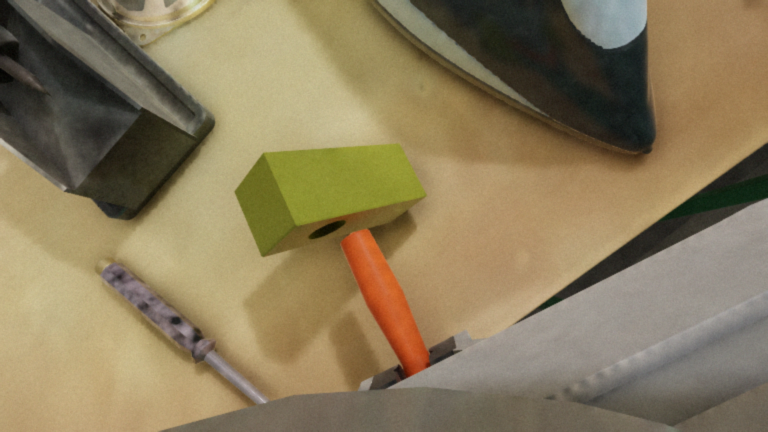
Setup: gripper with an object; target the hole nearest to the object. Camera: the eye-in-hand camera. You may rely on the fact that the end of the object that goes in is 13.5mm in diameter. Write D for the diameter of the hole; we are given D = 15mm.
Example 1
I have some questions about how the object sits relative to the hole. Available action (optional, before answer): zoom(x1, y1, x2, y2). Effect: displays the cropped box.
zoom(250, 180, 430, 360)
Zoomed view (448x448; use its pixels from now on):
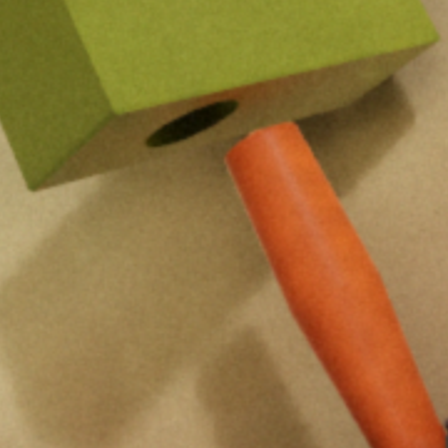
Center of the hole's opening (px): [192, 124]
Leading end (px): [254, 130]
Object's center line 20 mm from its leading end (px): [314, 250]
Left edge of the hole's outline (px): [145, 146]
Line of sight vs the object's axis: 76 degrees
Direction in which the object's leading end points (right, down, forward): [-0.45, -0.86, 0.25]

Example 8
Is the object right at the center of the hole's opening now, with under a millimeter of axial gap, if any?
No
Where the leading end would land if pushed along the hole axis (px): [241, 103]
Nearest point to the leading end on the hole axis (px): [205, 151]

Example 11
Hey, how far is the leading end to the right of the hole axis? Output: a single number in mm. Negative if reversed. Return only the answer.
7.9

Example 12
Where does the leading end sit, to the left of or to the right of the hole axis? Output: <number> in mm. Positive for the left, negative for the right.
-7.9

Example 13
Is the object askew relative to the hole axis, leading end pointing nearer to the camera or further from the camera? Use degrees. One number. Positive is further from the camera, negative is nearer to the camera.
3

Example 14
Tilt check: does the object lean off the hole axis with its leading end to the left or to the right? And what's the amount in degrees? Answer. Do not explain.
1 degree left

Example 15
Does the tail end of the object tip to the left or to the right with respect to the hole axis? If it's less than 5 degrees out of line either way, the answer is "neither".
neither
